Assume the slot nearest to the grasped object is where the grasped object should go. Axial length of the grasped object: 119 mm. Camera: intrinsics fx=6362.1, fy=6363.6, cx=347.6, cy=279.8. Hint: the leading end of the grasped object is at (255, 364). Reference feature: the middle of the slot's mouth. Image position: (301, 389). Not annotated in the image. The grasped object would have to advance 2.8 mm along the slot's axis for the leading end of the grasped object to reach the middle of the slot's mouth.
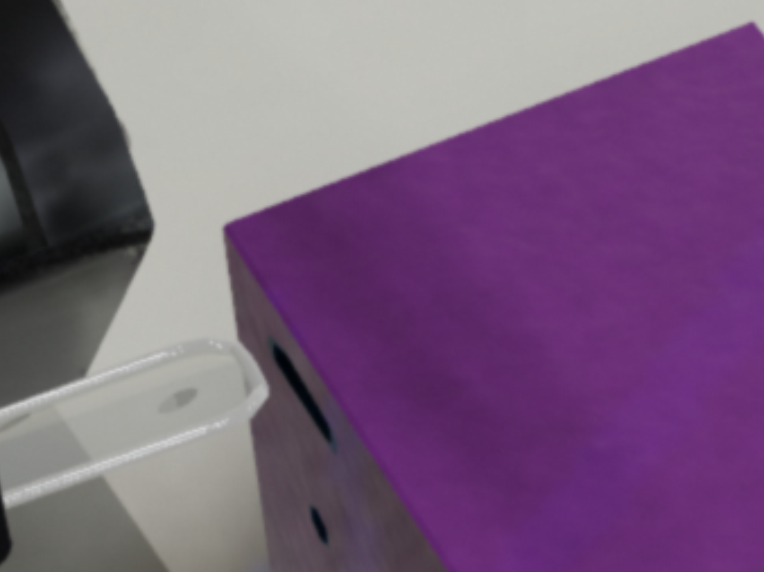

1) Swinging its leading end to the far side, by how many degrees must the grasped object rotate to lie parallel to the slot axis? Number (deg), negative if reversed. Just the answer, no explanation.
0
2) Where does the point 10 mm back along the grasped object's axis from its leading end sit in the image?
(149, 403)
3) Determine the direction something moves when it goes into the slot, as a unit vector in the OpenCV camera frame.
[0.91, -0.35, 0.24]
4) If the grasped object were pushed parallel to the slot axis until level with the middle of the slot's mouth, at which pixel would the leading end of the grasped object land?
(284, 352)
